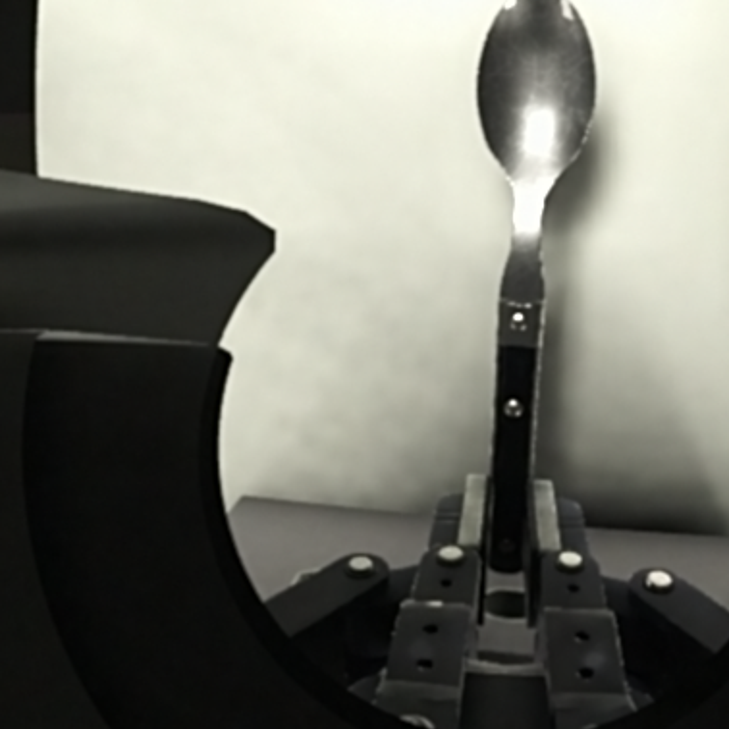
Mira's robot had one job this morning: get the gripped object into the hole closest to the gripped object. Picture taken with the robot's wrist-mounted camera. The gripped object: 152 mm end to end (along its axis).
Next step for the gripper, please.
Shift the gripped object 2 mm right and 2 mm closer to the camera. Then guide it straight in.
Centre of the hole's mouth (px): (510, 604)
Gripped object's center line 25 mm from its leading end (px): (509, 496)
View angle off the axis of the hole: 52°
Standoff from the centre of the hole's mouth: 9 mm
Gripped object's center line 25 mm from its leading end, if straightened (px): (509, 496)
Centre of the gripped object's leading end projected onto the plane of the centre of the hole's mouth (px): (504, 599)
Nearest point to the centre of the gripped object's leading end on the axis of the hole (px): (512, 577)
